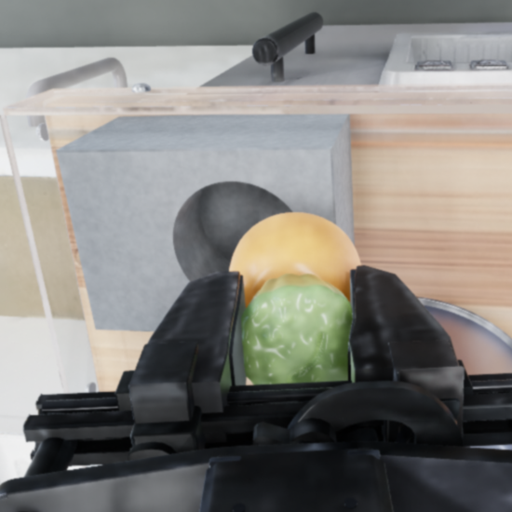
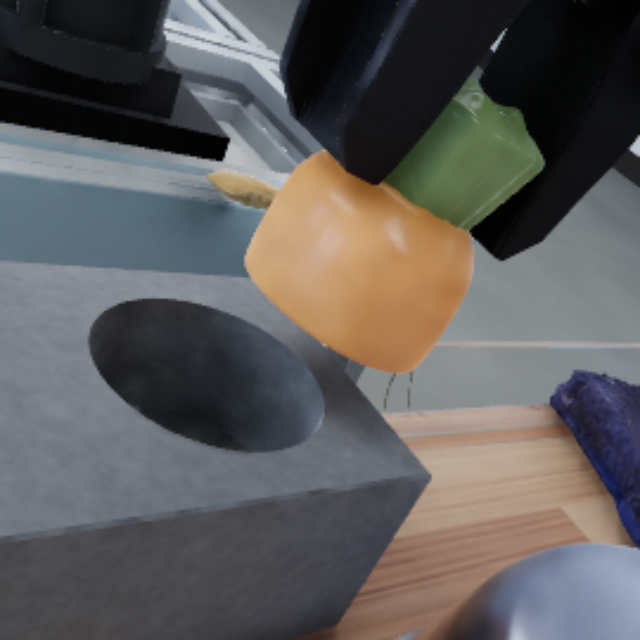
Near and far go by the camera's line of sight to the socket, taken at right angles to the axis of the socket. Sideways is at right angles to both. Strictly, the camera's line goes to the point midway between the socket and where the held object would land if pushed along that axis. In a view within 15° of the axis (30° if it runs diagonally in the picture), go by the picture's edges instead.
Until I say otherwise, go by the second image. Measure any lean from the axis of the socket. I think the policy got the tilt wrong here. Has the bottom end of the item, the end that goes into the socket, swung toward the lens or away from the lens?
toward
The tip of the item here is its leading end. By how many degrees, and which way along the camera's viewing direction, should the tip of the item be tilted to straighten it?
7.4° away from the camera
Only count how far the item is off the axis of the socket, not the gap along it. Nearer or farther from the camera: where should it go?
nearer
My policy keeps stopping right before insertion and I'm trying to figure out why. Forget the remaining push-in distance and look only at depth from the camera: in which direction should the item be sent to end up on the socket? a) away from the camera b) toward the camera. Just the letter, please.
b
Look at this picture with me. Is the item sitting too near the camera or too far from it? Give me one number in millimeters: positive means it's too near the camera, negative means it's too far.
-13.0 mm
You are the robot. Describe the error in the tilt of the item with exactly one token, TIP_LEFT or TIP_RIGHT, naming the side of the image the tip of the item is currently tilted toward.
TIP_LEFT
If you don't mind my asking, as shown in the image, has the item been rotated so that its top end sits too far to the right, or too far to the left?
Its top end sits 8.1° too far to the right.
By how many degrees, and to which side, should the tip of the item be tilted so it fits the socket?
8.1° to the right
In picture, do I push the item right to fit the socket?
No
